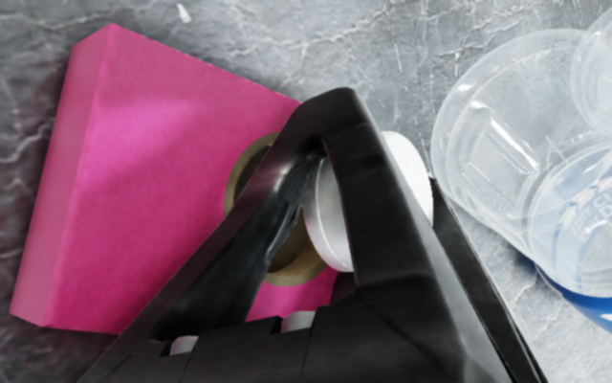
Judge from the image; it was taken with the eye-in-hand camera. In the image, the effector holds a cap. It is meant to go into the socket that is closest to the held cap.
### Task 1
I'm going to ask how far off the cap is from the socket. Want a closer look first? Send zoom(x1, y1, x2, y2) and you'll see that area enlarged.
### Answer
zoom(150, 70, 400, 320)
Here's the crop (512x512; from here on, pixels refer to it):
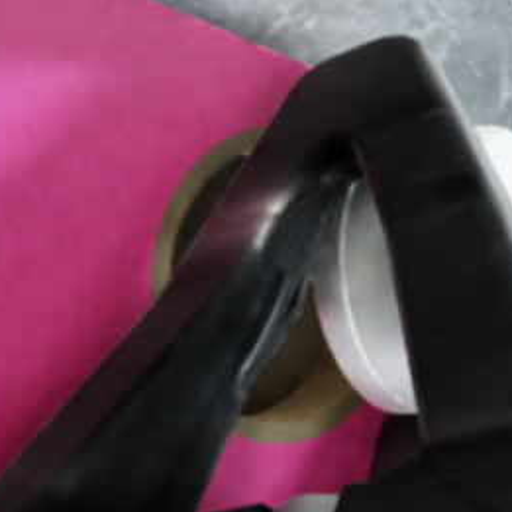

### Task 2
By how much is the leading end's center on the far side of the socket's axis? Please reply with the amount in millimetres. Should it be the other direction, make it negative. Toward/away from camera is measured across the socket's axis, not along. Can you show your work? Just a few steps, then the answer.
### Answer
Leading end at [391, 279], socket at [287, 284]
Gap along the axis ≈ 10.4 mm
Pushed straight in, it lands at [332, 280]
Its miss has a component of 45.2 px away from the camera
Scale that way ≈ 6.72 px/mm
Offset = 45.2 / 6.72 = 6.7 mm
Answer: 6.7

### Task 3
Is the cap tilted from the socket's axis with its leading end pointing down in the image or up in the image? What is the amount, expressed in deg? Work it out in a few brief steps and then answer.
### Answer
Leading end at [391, 279]
10 mm back along its center line: [469, 268]
If it were straight, that would be at [456, 277]
The difference has a component of 8.8 px up in the image
At about 9.43 px/mm, that's 8.8 / 9.43 = 0.9 mm
Its back end leans asin(0.9 / 10) = 5° that way, so its leading end points down in the image
Answer: Down, 5°

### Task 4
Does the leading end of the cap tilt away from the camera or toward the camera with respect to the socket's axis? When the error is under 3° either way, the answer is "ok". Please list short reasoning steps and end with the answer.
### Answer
Leading end at [391, 279]
10 mm back along its center line: [469, 268]
If it were straight, that would be at [456, 277]
The difference has a component of 15.8 px away from the camera
At about 6.63 px/mm, that's 15.8 / 6.63 = 2.4 mm
Its back end leans asin(2.4 / 10) = 14° that way, so its leading end points toward the camera
Answer: Toward
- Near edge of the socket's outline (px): [169, 287]
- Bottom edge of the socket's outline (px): [290, 423]
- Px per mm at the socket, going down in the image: 8.8
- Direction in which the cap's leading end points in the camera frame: [-0.79, 0.13, 0.59]
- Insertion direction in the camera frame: [-0.63, 0.04, 0.77]
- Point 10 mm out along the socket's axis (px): [343, 282]
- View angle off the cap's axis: 56°
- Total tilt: 15°
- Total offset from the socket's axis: 6.7 mm
